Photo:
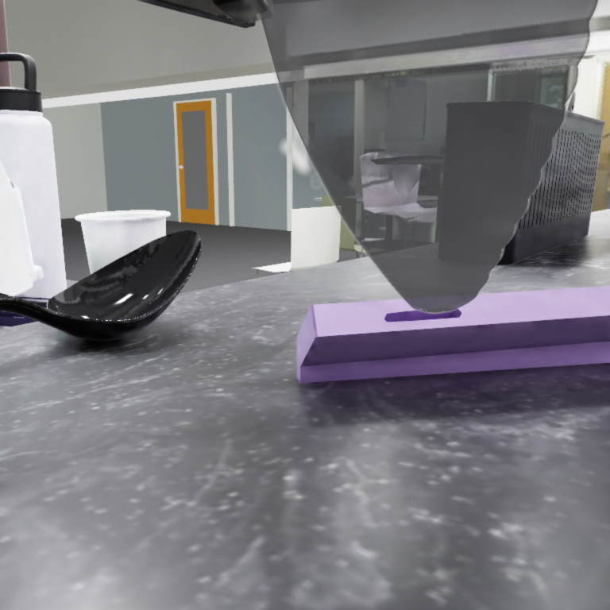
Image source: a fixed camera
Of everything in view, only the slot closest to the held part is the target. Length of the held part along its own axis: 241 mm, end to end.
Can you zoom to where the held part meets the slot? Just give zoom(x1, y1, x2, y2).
zoom(280, 110, 610, 440)
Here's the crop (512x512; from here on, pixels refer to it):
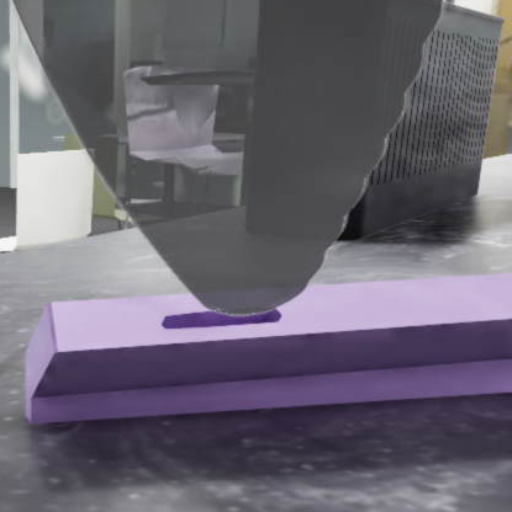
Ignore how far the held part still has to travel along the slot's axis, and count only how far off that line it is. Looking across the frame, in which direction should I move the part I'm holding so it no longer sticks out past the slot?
To the left.
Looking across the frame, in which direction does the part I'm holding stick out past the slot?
To the right.
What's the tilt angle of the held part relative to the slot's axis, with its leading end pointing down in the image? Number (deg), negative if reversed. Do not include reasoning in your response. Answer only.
9
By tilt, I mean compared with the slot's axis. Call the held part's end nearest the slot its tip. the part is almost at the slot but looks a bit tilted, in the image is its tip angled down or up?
its tip is angled down.
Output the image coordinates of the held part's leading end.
(254, 312)
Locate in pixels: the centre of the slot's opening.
(221, 318)
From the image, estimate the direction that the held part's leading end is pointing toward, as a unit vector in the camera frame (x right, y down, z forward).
[0.20, 0.50, 0.84]
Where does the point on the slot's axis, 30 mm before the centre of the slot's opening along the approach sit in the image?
(280, 253)
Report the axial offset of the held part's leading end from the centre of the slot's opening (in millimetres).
3.2 mm
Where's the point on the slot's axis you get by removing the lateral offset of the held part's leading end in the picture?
(227, 311)
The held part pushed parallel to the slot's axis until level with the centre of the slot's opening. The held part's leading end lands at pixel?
(248, 318)
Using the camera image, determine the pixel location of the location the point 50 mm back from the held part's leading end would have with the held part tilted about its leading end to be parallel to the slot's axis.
(376, 188)
